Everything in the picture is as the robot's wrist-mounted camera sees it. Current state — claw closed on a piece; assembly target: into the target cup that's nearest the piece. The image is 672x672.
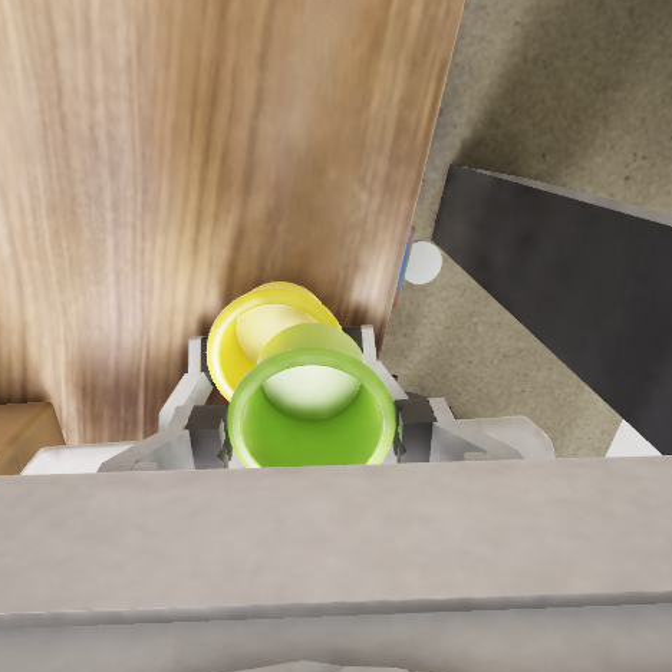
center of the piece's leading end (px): [311, 374]
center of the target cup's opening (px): [277, 359]
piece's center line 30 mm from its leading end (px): [311, 416]
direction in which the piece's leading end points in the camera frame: [-0.03, -0.49, 0.87]
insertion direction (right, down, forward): [-0.03, -0.46, 0.89]
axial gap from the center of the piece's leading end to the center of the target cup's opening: 17.9 mm
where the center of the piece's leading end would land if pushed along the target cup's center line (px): [311, 355]
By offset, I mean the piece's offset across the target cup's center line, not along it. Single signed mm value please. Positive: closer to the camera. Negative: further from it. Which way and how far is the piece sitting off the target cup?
2.7
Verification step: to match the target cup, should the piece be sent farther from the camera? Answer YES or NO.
YES
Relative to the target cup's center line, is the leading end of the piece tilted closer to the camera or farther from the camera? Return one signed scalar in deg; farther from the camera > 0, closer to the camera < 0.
-1
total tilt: 1 deg
